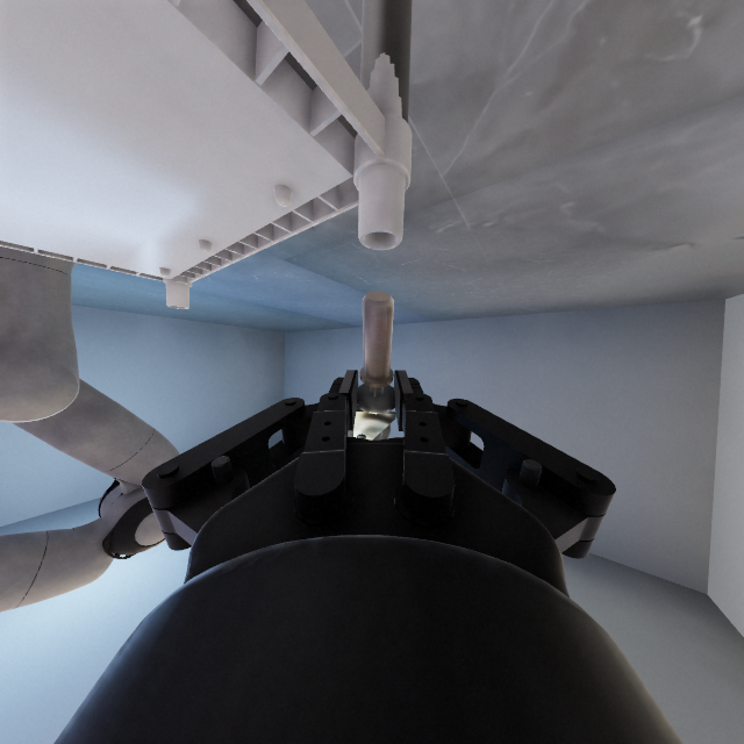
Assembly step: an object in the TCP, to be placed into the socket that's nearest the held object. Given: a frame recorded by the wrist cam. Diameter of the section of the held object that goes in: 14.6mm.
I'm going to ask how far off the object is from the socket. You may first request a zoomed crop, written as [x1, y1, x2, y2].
[270, 150, 520, 400]
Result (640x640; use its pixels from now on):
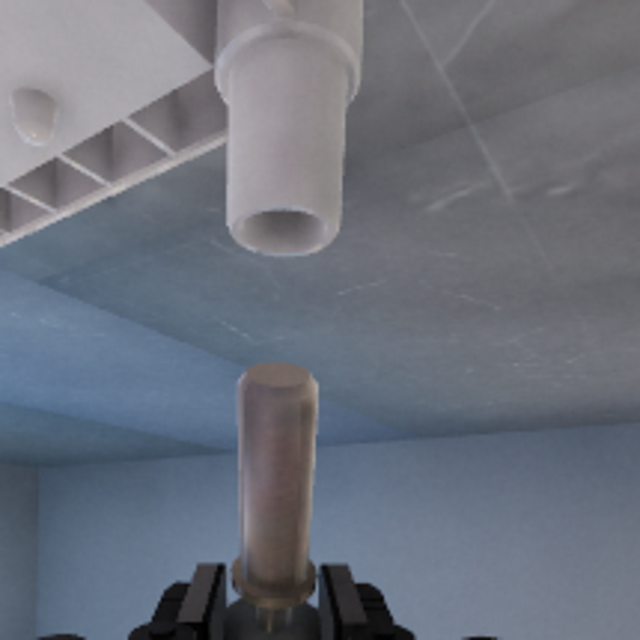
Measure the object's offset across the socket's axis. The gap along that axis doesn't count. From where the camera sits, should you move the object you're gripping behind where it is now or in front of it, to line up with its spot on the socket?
Behind
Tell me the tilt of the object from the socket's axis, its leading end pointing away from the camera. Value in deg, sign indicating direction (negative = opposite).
-37
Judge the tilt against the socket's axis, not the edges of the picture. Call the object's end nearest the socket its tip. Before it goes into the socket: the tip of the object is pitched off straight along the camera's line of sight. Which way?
Toward the lens
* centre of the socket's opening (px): (283,232)
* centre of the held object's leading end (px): (278,373)
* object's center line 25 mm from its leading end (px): (273,494)
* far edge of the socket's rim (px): (282,252)
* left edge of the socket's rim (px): (240,232)
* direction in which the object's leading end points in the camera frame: [0.02, -0.78, -0.63]
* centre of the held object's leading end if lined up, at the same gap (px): (279,377)
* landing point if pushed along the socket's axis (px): (282,224)
